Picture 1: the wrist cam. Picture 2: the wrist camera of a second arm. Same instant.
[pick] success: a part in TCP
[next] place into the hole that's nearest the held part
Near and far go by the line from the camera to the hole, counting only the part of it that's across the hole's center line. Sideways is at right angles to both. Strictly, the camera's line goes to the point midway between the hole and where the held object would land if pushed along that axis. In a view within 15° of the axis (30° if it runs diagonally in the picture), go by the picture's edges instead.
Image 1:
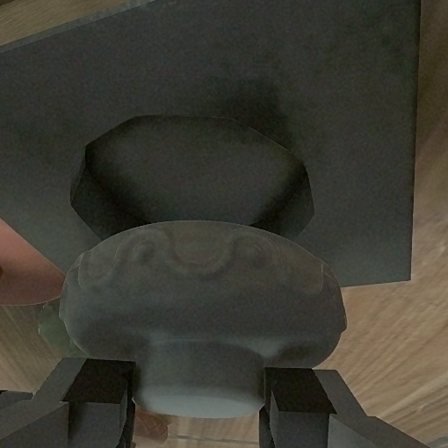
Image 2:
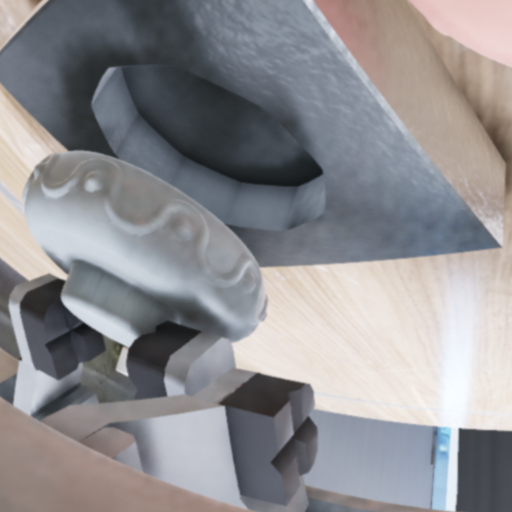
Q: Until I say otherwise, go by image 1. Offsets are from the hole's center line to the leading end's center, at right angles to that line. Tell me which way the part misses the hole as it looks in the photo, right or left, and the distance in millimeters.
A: Right, 5 millimeters
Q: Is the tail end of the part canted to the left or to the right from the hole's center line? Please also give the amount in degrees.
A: right, 1°
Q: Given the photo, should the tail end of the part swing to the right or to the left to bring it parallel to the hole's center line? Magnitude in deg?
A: left, 1°
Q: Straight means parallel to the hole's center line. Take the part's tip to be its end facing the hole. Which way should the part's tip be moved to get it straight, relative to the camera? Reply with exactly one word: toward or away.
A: away
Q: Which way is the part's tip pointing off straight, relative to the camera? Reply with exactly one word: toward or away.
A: toward
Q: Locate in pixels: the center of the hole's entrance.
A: (190, 209)
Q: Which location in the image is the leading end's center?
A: (204, 279)
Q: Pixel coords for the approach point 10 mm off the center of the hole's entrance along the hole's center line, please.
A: (187, 240)
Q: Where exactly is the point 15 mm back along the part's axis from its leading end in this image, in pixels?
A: (200, 344)
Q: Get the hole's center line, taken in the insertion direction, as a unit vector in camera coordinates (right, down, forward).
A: [0.06, -0.73, 0.68]
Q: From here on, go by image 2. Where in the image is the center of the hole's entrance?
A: (203, 161)
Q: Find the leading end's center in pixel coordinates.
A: (155, 228)
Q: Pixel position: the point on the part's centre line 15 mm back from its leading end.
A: (130, 283)
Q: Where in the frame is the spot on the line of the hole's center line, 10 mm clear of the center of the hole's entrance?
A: (188, 195)
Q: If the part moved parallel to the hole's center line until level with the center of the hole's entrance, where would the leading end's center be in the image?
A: (186, 158)
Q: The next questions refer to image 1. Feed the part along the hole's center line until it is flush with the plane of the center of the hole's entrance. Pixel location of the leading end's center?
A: (208, 212)
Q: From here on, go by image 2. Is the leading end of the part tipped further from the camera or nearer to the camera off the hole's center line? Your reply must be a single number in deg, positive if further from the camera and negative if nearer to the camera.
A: 2
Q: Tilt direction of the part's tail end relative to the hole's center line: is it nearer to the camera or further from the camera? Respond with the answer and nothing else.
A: nearer
